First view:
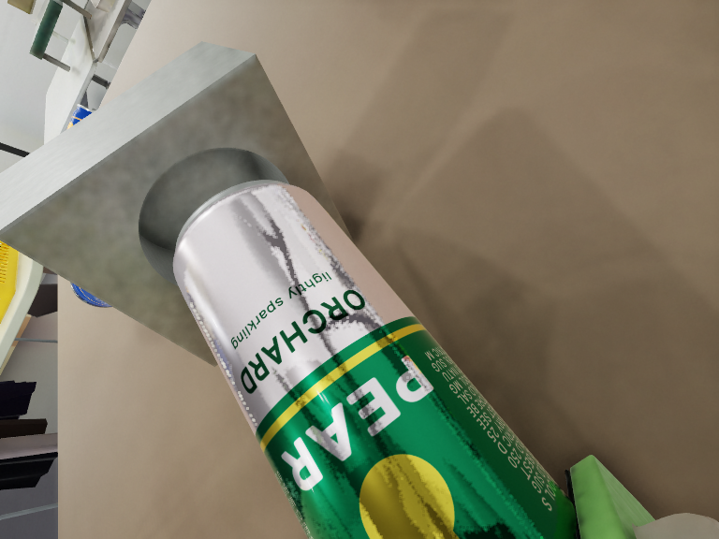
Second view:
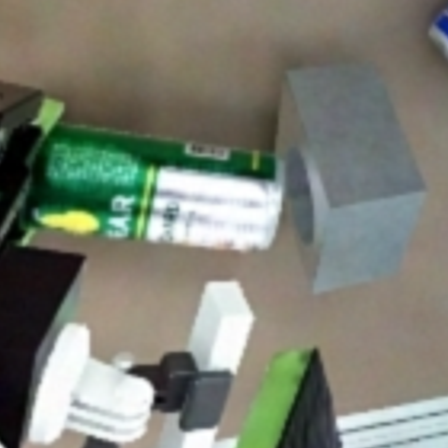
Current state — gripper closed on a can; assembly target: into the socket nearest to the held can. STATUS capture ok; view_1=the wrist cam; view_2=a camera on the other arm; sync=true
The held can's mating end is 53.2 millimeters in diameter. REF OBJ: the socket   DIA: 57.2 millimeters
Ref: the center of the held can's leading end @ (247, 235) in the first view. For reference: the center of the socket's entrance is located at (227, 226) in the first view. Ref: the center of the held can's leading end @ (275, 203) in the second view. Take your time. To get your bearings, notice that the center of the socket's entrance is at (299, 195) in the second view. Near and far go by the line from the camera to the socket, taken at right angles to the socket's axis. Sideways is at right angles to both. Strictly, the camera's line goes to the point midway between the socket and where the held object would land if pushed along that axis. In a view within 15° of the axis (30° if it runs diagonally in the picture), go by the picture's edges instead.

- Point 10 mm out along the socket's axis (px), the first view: (238, 238)
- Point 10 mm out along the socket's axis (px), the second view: (281, 199)
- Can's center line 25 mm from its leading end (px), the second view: (227, 197)
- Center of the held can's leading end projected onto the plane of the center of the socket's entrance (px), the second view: (299, 199)
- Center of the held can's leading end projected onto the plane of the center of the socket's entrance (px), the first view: (233, 221)

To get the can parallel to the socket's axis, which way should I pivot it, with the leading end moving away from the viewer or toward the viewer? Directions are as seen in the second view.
Away

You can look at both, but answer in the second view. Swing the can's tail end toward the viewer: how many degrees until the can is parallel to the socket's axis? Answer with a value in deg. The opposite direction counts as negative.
+3

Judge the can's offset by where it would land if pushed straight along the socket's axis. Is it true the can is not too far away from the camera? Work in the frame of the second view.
No

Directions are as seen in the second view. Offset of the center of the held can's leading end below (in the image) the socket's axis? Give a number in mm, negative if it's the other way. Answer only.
+1.9

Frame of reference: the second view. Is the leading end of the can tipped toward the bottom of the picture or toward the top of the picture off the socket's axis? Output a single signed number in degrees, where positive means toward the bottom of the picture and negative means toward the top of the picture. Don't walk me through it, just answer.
+18

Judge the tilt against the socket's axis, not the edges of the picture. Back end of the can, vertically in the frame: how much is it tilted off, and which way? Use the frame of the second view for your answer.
18°, up

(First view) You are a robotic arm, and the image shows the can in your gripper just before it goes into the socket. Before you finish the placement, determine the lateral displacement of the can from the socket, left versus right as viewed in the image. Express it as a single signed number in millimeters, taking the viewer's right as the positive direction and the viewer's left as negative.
+2.7 mm

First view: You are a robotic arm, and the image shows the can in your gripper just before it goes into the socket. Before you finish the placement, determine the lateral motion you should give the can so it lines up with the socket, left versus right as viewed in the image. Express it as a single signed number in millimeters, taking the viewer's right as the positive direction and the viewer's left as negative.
-2.7 mm
